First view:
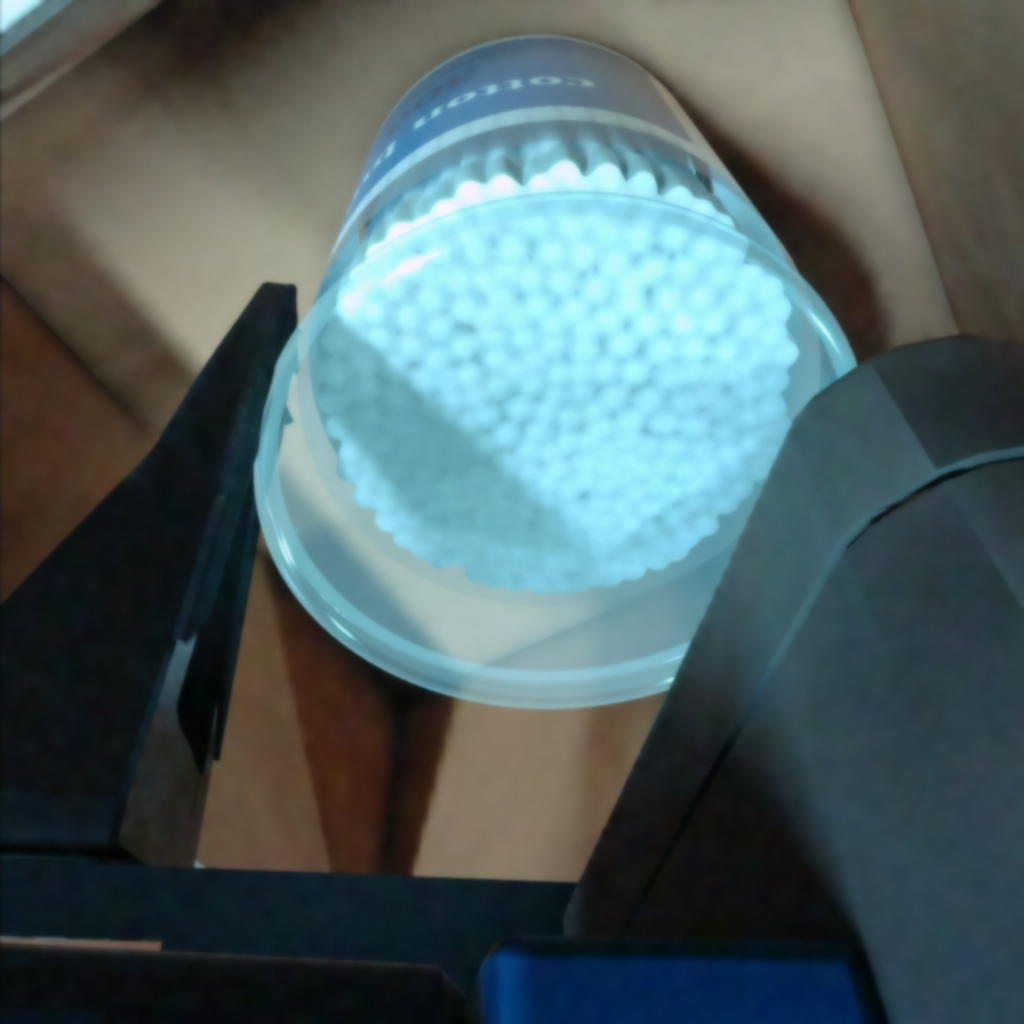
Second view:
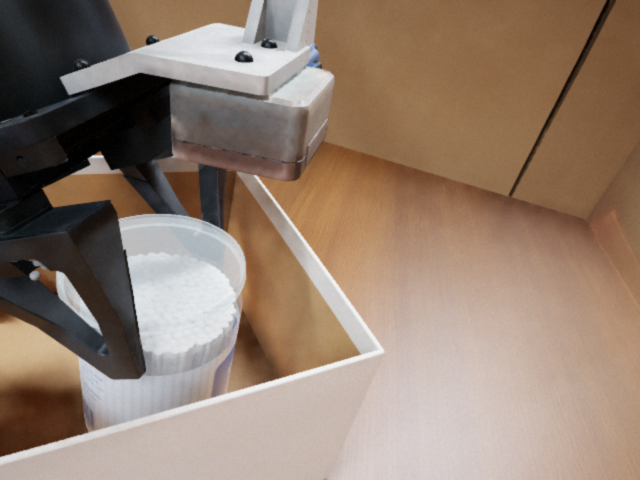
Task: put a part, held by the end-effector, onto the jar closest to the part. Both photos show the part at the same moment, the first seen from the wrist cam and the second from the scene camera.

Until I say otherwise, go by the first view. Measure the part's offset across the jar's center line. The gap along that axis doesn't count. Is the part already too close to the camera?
No
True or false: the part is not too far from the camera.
False
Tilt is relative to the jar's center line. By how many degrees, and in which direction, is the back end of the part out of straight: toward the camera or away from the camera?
4°, away from the camera
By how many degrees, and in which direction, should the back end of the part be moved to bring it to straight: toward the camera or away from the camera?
4°, toward the camera
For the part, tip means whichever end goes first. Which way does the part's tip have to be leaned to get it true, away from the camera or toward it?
Away
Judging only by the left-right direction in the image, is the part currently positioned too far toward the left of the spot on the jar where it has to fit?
Yes
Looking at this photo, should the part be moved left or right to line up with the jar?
It should be moved right.
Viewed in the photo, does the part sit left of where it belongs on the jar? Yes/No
Yes
